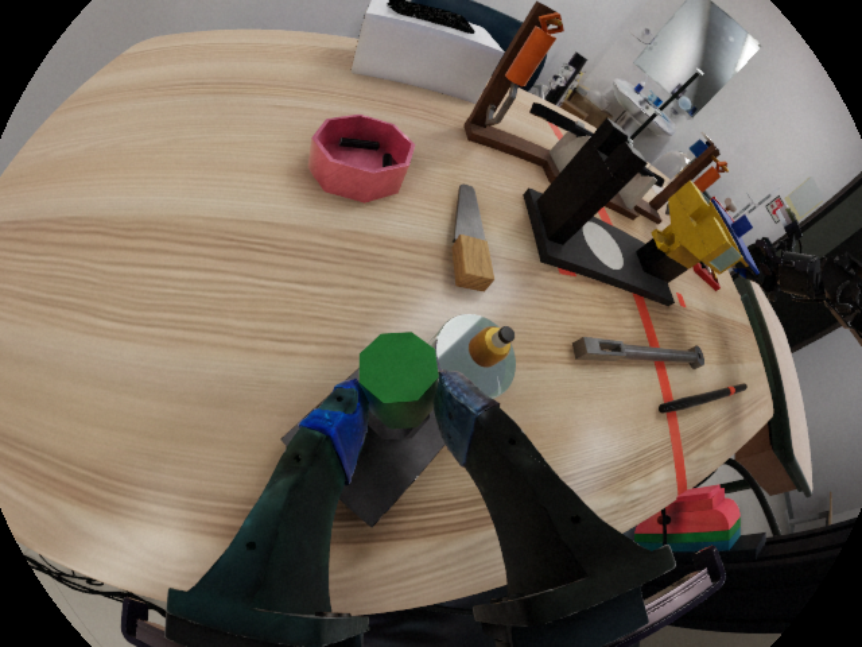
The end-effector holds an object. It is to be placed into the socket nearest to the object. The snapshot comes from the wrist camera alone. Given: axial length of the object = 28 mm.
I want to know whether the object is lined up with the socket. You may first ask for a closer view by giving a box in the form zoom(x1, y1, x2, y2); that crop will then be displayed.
zoom(340, 330, 480, 470)
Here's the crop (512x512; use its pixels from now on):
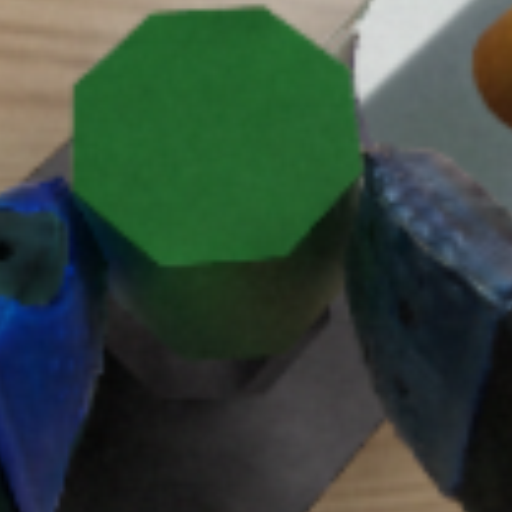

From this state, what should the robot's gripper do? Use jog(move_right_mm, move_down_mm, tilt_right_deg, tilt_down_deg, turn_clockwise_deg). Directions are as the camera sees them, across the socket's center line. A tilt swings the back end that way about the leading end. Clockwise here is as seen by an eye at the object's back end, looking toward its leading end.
jog(0.0, 0.2, 18, 8, 0)

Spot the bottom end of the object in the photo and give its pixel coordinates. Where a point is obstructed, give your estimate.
(227, 249)

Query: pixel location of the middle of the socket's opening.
(205, 268)

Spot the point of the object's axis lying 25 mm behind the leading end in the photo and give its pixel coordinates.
(215, 143)

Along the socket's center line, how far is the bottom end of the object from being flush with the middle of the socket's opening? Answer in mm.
9.4 mm

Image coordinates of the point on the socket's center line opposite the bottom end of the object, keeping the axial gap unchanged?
(227, 251)

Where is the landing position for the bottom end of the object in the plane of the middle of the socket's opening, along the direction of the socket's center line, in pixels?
(205, 266)

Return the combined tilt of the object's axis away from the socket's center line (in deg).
19.8 deg
